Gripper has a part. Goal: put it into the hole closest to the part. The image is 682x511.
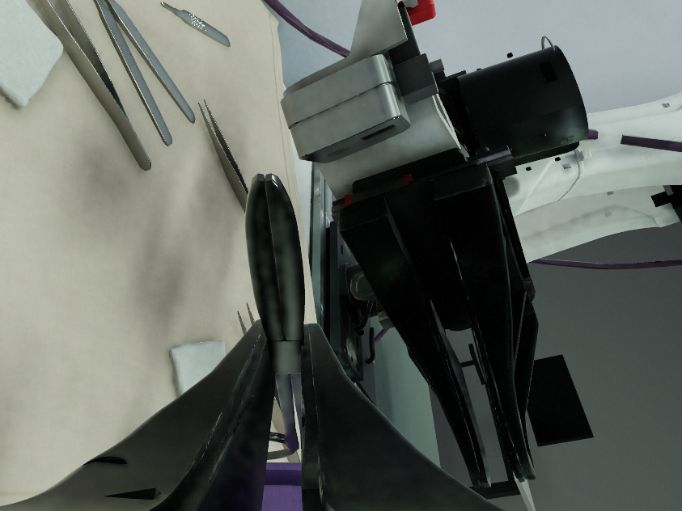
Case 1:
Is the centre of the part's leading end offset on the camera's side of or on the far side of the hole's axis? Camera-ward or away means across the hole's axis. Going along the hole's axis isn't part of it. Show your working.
Leading end at [301, 457], hole at [301, 477]
Gap along the axis ≈ 28.5 mm
Pushed straight in, it lands at [302, 489]
Its miss has a component of 11.7 px towards the camera
Scale that way ≈ 2.5 px/mm
Offset = 11.7 / 2.5 = 4.7 mm
=> camera's side

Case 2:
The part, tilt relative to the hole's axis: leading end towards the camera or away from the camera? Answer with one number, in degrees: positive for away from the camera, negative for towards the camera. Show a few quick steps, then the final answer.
If it were straight, the part would be seen about 25° from end-on
It's seen about 14° from end-on
Its back end leans 25 - 14 = 11° towards the camera, so its leading end points away from the camera
=> 11

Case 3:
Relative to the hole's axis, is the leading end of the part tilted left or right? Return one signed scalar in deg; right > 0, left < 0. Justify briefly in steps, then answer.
Leading end at [301, 457]
50 mm back along its center line: [295, 415]
If it were straight, that would be at [297, 383]
The difference has a component of 3.1 px left
At about 3.21 px/mm, that's 3.1 / 3.21 = 1.0 mm
Its back end leans asin(1.0 / 50) = 1° that way, so its leading end points right
=> 1

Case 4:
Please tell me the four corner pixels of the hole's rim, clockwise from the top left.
[229, 468], [375, 471], [376, 487], [227, 484]

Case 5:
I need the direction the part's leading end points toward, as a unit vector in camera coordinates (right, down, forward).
[0.01, 0.62, 0.78]

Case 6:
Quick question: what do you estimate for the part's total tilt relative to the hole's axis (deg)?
12
